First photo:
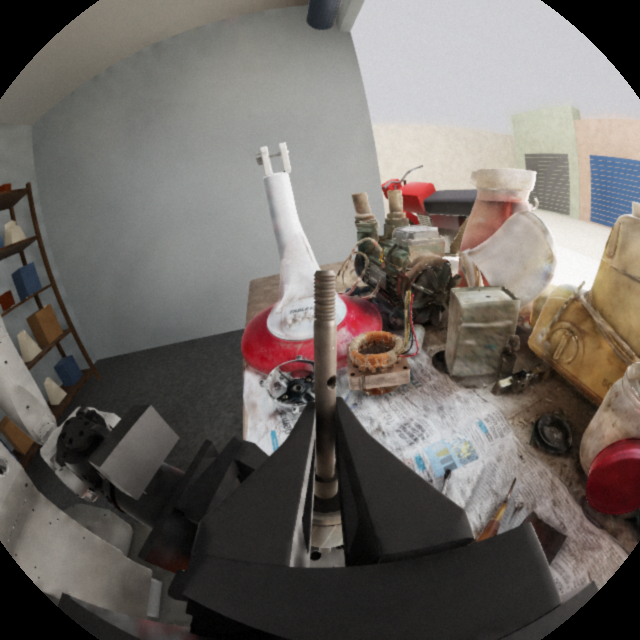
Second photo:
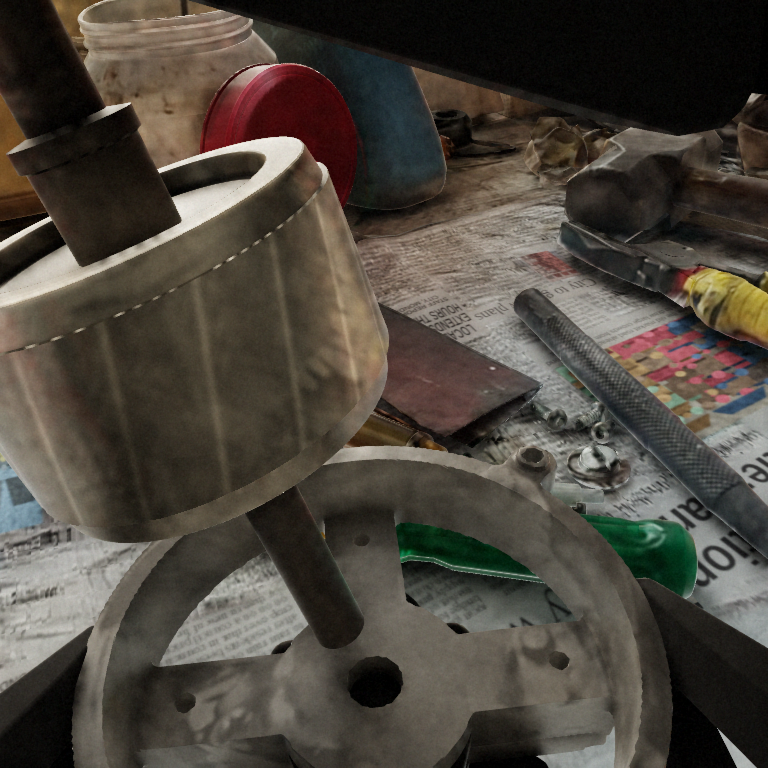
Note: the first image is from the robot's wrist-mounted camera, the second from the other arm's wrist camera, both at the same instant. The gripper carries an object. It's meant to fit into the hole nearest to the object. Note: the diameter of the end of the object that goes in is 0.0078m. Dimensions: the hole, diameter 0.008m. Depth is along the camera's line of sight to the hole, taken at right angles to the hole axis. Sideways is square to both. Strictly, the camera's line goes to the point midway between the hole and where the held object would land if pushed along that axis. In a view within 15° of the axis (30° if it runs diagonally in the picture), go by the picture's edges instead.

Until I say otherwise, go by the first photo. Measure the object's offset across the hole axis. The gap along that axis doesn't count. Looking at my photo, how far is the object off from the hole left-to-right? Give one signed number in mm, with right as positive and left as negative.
+7.9 mm
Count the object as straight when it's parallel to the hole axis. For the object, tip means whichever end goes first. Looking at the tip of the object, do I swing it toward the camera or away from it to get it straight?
Away
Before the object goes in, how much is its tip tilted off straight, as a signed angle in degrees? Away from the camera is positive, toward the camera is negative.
-7.2°
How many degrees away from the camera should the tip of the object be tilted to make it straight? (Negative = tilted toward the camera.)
7.2°
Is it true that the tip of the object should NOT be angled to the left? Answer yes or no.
yes
